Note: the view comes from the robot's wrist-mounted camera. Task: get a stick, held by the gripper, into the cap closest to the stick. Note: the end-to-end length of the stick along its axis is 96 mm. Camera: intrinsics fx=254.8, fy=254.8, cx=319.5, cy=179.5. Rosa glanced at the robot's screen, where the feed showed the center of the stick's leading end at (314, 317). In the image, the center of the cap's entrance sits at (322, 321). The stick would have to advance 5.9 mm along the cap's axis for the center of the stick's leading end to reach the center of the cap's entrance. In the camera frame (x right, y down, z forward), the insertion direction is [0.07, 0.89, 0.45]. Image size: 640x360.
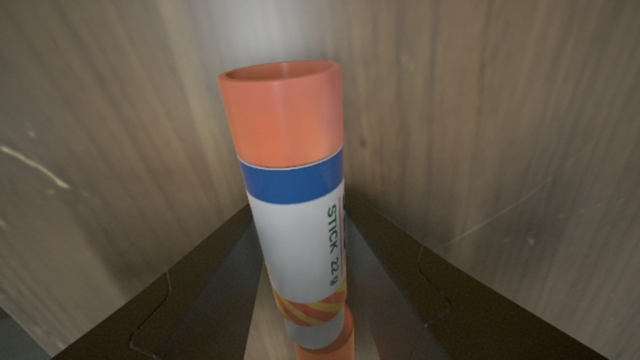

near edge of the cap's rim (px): (326, 352)
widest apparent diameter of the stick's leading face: 60 px
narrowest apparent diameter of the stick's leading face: 57 px
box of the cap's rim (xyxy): [292, 296, 351, 352]
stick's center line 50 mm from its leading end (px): (302, 227)
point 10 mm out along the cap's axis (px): (320, 305)
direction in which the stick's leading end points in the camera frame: [0.07, 0.85, 0.53]
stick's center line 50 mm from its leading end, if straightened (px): (302, 218)

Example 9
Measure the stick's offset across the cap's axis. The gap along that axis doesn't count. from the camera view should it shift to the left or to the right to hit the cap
to the right

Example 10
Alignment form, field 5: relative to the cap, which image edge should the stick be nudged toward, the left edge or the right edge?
Right edge

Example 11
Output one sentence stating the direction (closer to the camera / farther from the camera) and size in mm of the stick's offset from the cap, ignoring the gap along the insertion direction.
The stick is 1.8 mm closer to the camera.

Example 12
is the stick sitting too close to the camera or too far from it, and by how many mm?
too close to the camera, 1.8 mm

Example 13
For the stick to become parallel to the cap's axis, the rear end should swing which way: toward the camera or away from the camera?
away
